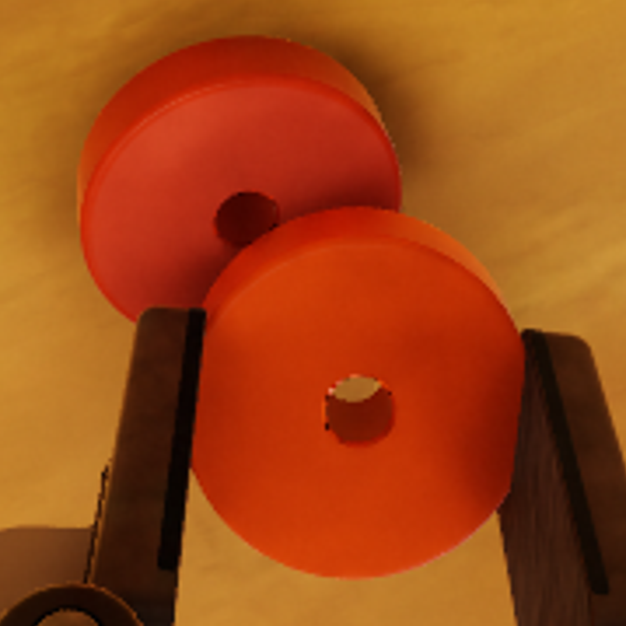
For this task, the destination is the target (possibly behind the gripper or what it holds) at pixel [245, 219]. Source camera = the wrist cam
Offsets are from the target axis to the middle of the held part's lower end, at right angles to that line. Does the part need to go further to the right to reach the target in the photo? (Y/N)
N

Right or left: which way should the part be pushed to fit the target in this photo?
It should be pushed to the left.

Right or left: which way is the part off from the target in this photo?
It's off to the right.

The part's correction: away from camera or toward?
Toward the camera.

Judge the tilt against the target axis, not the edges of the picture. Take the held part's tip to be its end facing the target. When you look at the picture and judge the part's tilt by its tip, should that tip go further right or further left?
The tip should go further left.

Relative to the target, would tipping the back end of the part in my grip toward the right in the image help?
Yes

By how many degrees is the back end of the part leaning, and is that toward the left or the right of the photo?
5.1°, toward the left.

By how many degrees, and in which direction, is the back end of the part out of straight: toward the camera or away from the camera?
19.4°, toward the camera

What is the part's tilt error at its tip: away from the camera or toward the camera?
The tip is off by 19.4° away from the camera.
